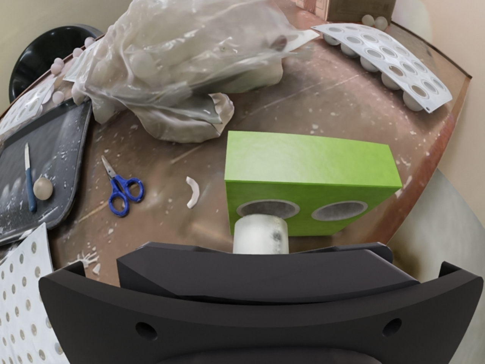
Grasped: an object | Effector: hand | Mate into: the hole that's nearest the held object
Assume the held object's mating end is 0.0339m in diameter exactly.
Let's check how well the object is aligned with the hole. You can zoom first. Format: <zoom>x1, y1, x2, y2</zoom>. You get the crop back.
<zoom>190, 160, 300, 270</zoom>
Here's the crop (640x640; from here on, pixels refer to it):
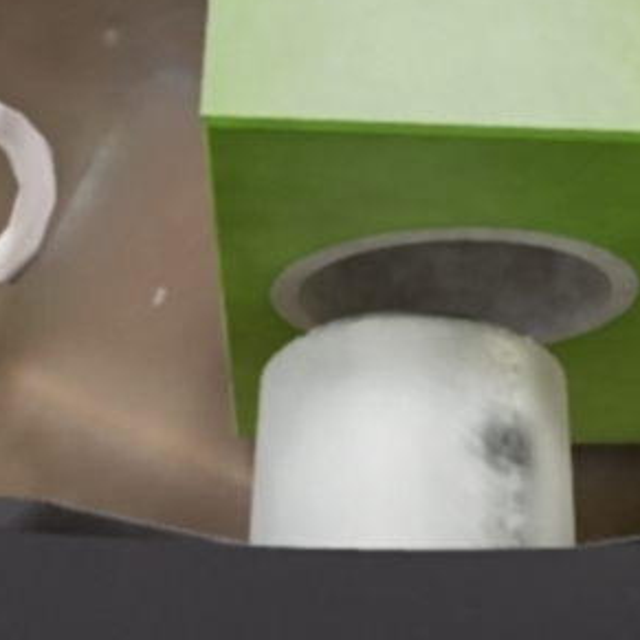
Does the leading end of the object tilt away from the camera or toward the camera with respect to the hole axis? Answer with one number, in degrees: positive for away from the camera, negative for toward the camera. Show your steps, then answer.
Leading end at (413, 378)
10 mm back along its center line: (412, 460)
If it were straight, that would be at (413, 465)
The difference has a component of 3.4 px toward the camera
At about 1.92 px/mm, that's 3.4 / 1.92 = 1.8 mm
Its back end leans asin(1.8 / 10) = 10° that way, so its leading end points away from the camera
So: 10
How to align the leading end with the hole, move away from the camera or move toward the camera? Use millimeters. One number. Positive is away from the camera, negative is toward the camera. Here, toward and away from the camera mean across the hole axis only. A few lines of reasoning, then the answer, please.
Leading end at (413, 378), hole at (454, 300)
Gap along the axis ≈ 7.2 mm
Pushed straight in, it lands at (413, 317)
Its miss has a component of 16.2 px away from the camera
Scale that way ≈ 2.95 px/mm
Offset = 16.2 / 2.95 = 5.5 mm
So: -5.5
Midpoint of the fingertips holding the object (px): (409, 609)
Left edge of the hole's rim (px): (296, 302)
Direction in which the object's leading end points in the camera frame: [0.05, -0.79, 0.61]
